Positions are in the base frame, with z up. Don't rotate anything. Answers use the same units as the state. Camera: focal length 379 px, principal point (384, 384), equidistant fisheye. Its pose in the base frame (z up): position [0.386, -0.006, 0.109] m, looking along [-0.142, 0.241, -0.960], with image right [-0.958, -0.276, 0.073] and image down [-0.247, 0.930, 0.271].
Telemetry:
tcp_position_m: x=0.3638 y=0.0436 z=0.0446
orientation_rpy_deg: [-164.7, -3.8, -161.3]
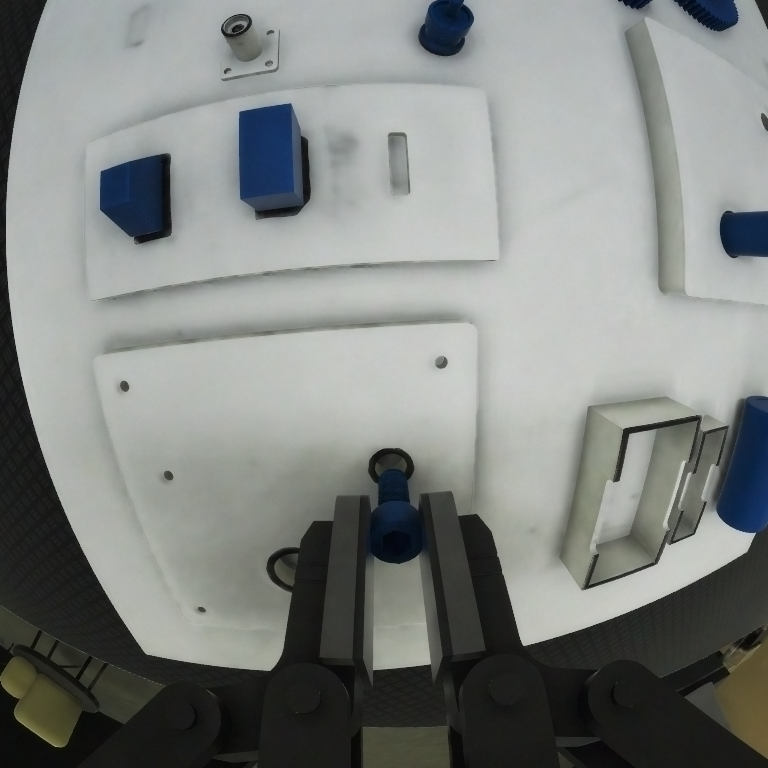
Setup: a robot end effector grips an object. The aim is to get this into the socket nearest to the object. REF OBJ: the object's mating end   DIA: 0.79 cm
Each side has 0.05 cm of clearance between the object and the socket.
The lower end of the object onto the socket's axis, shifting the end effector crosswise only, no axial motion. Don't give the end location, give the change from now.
x=0.0010 y=-0.0026 z=0.0000
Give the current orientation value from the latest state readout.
[-164.7, -3.8, -161.3]
